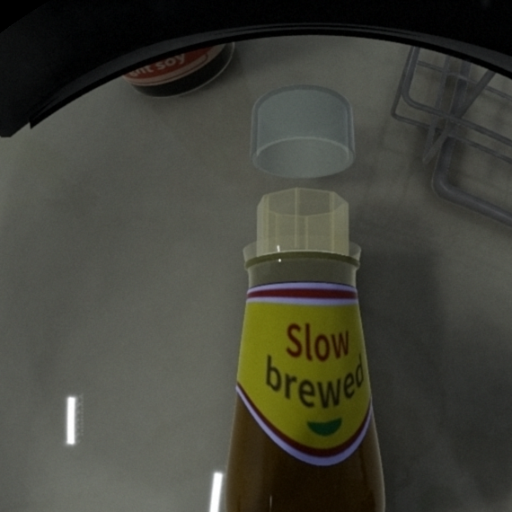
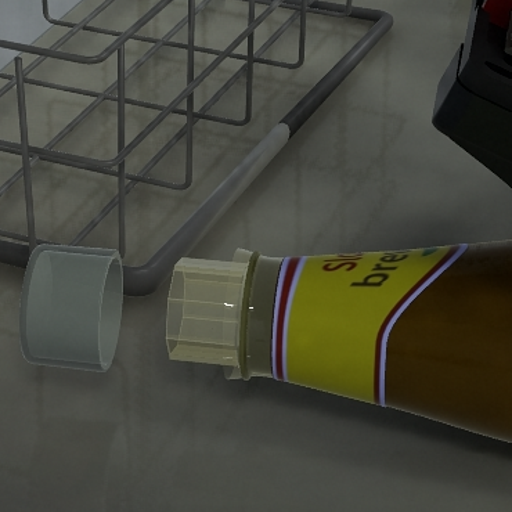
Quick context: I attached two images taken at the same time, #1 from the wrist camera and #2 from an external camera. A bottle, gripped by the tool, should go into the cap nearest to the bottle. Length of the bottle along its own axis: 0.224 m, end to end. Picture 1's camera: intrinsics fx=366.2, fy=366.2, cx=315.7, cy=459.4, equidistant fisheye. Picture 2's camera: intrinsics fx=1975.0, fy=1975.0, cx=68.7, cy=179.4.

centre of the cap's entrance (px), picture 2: (110, 311)
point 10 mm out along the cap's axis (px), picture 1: (302, 186)
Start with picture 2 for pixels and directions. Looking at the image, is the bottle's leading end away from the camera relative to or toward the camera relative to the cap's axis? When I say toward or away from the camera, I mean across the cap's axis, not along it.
toward
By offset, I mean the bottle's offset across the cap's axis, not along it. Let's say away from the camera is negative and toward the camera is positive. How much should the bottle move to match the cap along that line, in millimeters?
-1.7 mm
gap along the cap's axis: 17.1 mm
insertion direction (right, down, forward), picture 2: [-0.97, -0.08, 0.21]
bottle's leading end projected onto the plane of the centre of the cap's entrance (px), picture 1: (301, 155)
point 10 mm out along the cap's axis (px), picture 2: (148, 314)
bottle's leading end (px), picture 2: (175, 308)
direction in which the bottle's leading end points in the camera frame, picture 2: [-0.97, -0.08, 0.23]
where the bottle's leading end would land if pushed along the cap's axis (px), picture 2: (110, 301)
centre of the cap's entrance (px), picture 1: (302, 159)
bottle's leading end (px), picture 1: (302, 203)
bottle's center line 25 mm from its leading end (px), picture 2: (272, 317)
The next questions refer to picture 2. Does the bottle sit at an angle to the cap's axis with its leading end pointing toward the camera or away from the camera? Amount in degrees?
1° away
